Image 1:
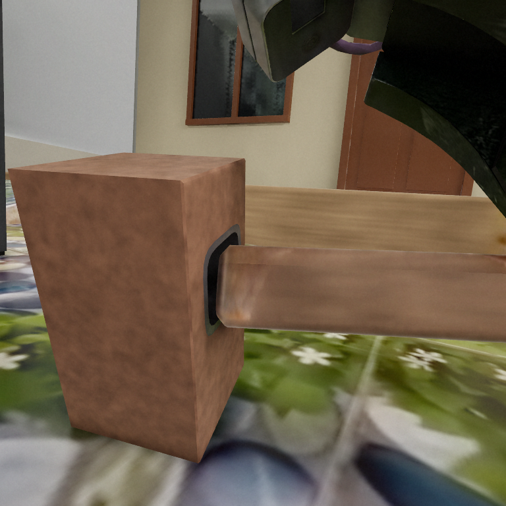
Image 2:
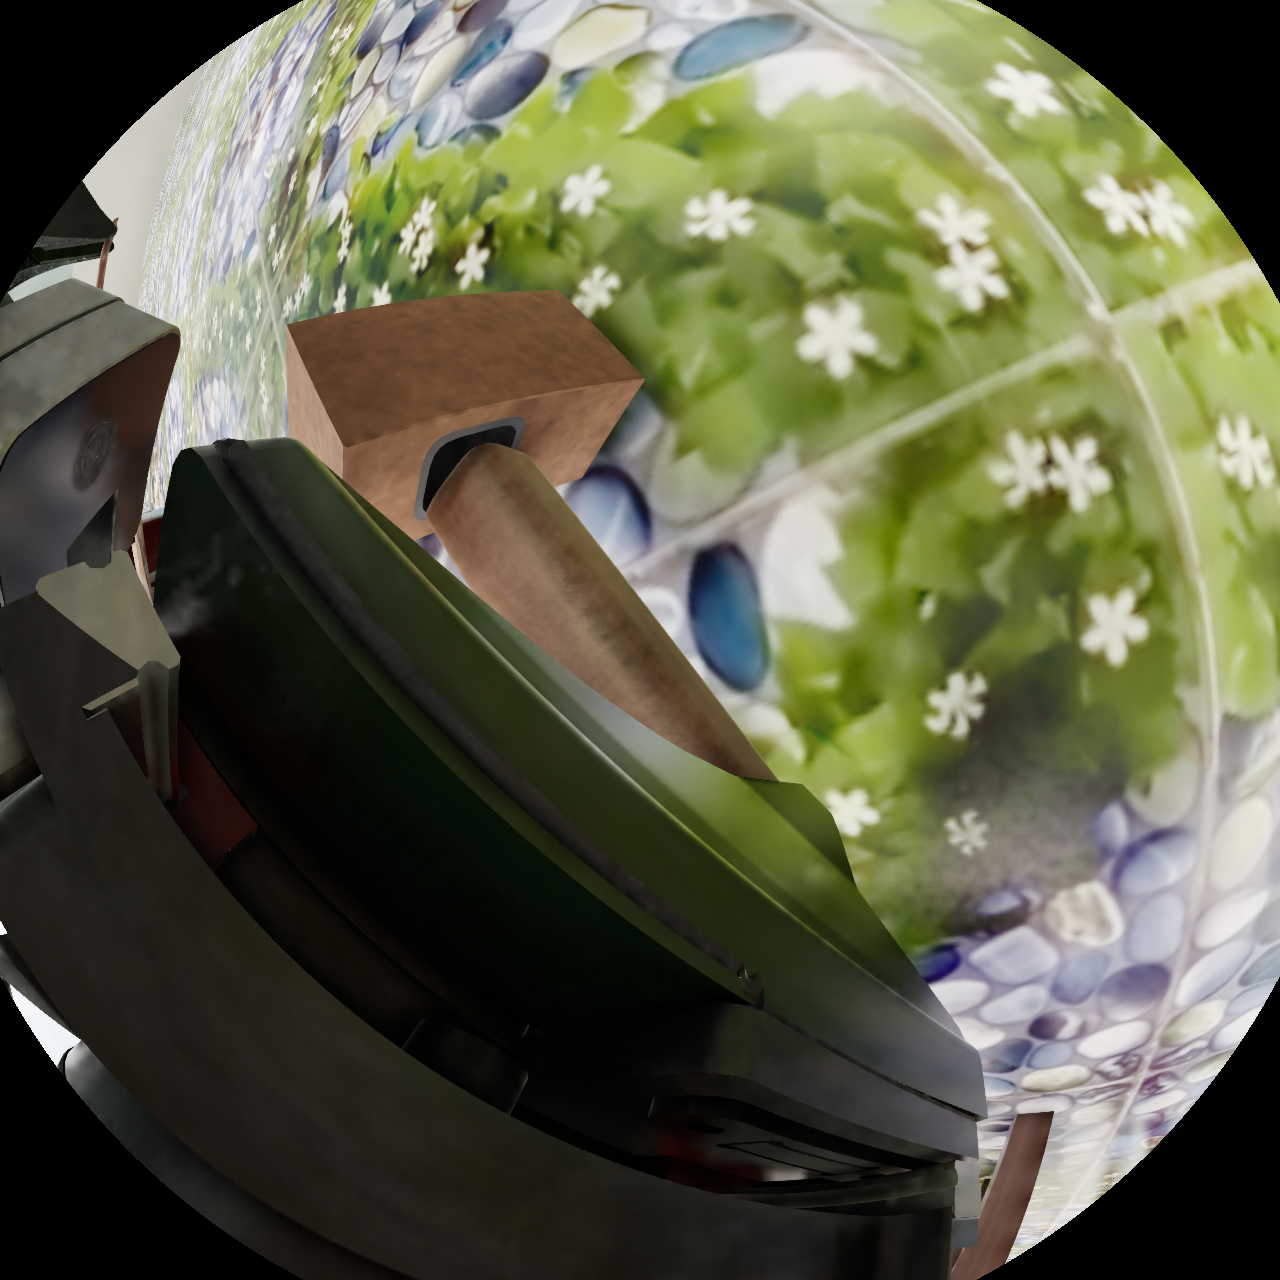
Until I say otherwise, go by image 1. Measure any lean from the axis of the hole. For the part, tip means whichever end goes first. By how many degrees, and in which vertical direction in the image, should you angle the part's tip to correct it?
6° up

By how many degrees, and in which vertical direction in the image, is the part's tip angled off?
6° down

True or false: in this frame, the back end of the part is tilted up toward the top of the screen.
True

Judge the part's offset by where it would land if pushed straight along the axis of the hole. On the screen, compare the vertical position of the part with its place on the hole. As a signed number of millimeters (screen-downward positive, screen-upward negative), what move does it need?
-3.5 mm

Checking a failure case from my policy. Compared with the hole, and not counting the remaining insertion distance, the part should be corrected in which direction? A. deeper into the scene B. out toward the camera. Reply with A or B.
A

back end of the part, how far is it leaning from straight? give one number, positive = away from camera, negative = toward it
+4°

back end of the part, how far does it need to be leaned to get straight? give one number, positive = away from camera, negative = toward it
-4°

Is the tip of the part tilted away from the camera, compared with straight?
No
